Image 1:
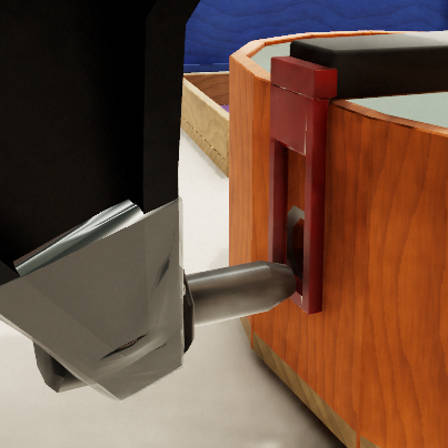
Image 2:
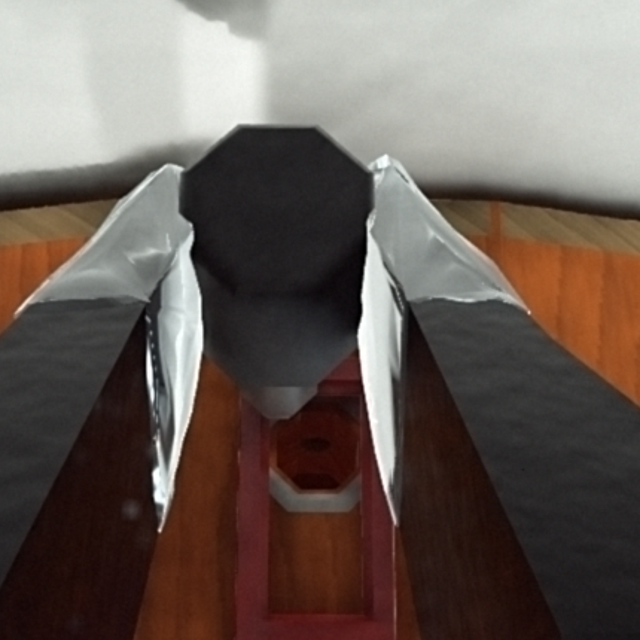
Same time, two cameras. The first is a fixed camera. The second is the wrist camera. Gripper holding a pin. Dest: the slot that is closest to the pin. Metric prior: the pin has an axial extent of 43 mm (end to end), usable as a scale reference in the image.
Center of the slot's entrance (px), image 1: [288, 215]
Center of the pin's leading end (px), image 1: [289, 280]
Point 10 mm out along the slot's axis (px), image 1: [237, 224]
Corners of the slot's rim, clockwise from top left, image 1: [275, 142], [303, 156], [301, 290], [274, 269]
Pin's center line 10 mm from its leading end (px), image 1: [238, 290]
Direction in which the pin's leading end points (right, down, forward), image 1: [0.87, -0.07, 0.49]
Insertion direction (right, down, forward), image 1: [0.88, -0.08, 0.48]
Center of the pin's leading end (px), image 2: [278, 396]
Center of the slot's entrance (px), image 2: [316, 497]
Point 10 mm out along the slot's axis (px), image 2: [318, 460]
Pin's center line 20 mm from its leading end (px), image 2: [277, 314]
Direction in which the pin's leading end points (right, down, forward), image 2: [-0.04, 0.52, 0.85]
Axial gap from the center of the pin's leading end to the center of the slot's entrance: 1.8 mm
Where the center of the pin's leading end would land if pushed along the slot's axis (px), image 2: [278, 403]
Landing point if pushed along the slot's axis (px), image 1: [298, 278]
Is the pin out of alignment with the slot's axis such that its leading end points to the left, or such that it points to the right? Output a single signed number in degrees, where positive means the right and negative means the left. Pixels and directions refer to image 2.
0
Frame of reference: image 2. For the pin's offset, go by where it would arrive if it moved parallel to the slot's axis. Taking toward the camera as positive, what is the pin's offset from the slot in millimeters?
-10.3 mm
